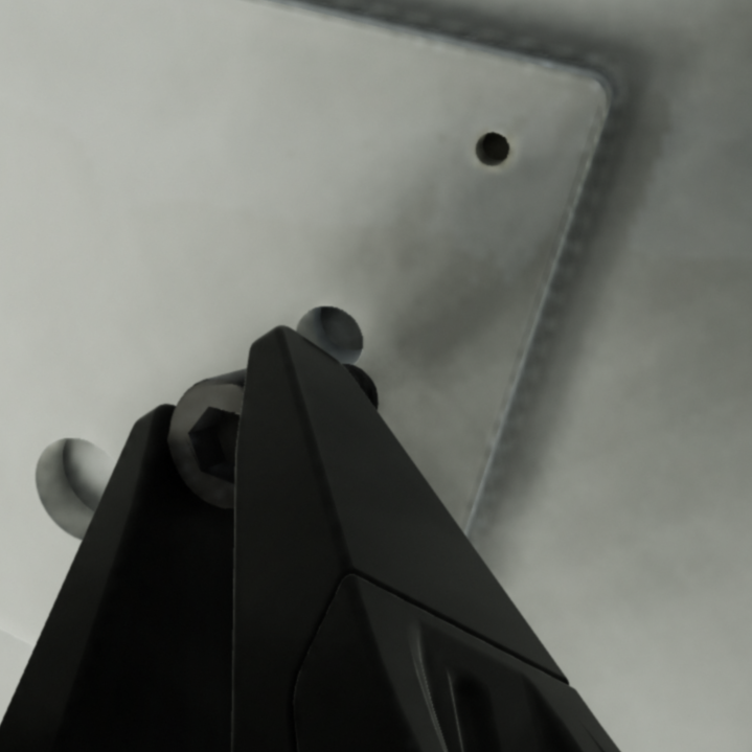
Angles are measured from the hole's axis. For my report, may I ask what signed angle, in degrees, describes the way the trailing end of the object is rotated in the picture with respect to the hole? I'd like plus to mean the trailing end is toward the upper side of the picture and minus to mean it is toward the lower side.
+10°

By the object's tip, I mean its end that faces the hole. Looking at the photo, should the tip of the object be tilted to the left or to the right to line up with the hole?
To the left.

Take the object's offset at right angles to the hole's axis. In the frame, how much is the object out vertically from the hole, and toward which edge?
4.2 mm, toward the bottom edge

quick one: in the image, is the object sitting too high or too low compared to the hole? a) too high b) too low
b

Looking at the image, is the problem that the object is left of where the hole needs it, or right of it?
It's right of it.

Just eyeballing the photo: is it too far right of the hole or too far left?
It's too far right.
